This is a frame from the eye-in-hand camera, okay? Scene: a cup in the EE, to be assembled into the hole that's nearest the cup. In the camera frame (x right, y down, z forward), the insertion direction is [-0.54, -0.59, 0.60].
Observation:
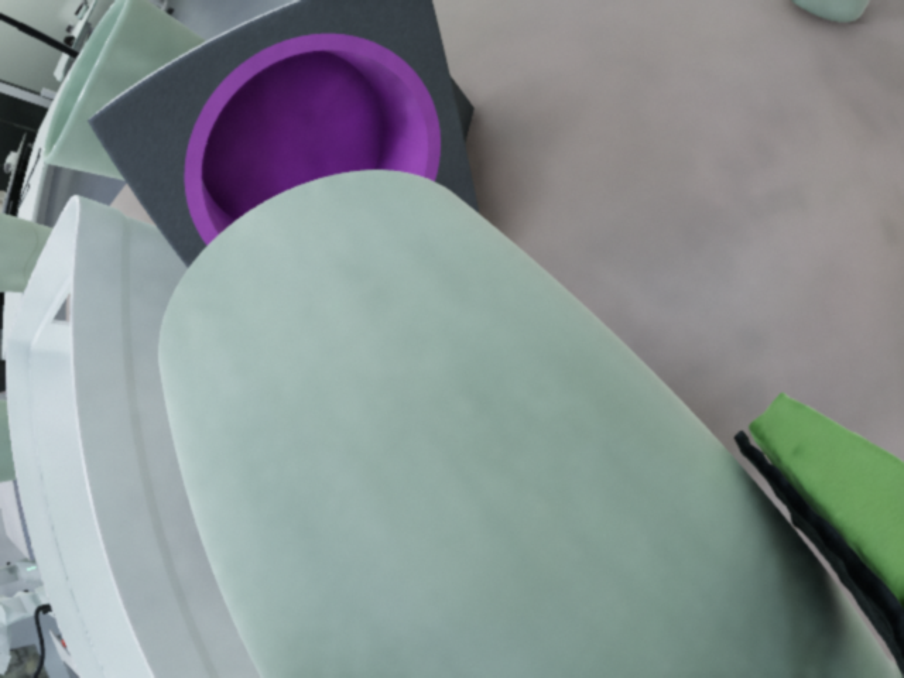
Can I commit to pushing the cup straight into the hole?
Not yet. Swing the cup's back end 3° left and 14° up in the image, pivoting on its leading end. Shift the cup 18.9 mm right and 7.3 mm up in the image. Then slide it straight in.
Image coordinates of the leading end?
(328, 318)
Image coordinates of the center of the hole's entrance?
(322, 170)
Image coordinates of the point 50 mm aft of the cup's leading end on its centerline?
(480, 551)
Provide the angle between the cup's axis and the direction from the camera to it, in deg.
55°
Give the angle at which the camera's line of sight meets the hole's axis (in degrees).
25°
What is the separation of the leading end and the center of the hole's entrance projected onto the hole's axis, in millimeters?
57.1 mm
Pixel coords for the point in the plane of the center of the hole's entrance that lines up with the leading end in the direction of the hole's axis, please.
(267, 210)
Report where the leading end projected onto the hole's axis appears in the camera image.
(412, 255)
